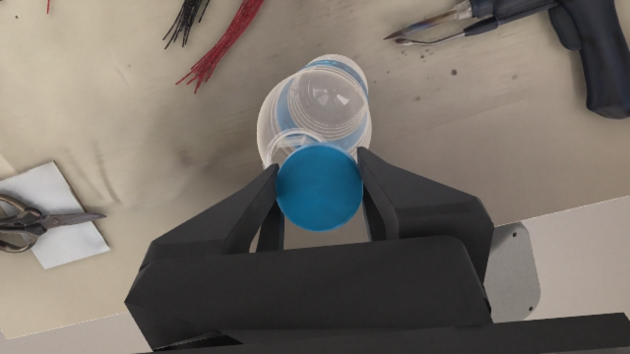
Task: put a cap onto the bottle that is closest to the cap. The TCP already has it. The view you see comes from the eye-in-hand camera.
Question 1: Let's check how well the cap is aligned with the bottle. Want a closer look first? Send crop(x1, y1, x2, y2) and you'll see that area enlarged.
crop(220, 70, 450, 300)
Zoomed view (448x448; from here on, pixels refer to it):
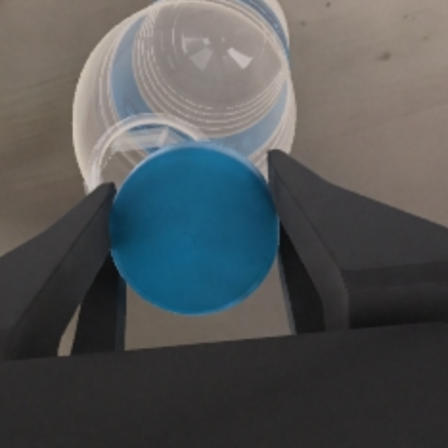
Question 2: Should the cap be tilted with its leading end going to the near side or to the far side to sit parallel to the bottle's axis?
near side
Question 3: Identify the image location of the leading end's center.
x=196, y=220
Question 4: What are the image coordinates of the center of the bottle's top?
x=146, y=200
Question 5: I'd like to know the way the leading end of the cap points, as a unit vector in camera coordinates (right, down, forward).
[0.06, -0.17, 0.98]
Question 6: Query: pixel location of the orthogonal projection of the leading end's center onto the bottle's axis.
x=141, y=210
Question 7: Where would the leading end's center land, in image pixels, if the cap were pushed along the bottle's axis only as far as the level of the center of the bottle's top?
x=199, y=210
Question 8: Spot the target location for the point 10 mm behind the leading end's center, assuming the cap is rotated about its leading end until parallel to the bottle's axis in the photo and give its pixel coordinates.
x=191, y=239
